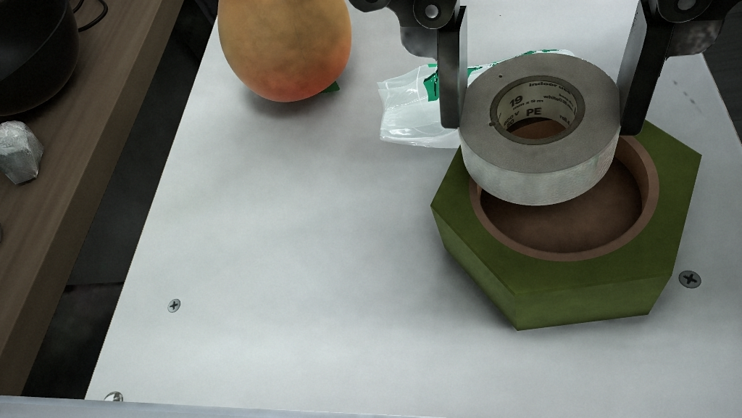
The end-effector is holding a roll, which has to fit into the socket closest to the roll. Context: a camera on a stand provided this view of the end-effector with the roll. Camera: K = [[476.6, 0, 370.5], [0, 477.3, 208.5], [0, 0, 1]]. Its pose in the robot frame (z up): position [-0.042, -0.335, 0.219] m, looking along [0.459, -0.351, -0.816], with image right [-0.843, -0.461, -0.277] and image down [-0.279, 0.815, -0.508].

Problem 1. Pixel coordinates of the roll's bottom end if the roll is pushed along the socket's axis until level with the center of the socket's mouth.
(534, 145)
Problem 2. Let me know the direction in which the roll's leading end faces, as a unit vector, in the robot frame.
[0.02, -0.01, -1.00]
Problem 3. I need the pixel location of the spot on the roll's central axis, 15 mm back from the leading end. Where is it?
(535, 118)
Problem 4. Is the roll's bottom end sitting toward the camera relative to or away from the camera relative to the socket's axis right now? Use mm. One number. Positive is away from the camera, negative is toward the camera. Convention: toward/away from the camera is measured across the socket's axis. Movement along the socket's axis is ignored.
+16
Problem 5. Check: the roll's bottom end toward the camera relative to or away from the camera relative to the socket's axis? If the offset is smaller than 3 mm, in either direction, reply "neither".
Away
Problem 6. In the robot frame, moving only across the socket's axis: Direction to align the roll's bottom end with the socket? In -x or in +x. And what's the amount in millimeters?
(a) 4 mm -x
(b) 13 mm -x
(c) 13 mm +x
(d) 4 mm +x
b
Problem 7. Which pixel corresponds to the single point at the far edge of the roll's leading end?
(537, 89)
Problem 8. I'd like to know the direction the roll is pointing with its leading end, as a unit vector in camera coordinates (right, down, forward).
[0.27, 0.50, 0.83]
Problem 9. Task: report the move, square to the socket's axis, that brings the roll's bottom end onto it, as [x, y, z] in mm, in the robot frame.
[-12.7, 12.8, 0.0]
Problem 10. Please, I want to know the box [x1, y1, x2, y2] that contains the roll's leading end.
[462, 90, 614, 206]
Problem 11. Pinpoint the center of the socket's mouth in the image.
(558, 180)
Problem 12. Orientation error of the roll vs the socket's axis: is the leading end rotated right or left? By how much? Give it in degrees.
1 degree left
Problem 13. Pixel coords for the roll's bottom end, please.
(535, 144)
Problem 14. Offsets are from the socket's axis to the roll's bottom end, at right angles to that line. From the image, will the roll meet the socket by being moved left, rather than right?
No
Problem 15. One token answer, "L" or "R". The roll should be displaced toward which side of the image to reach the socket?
R
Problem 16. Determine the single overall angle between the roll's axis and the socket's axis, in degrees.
1
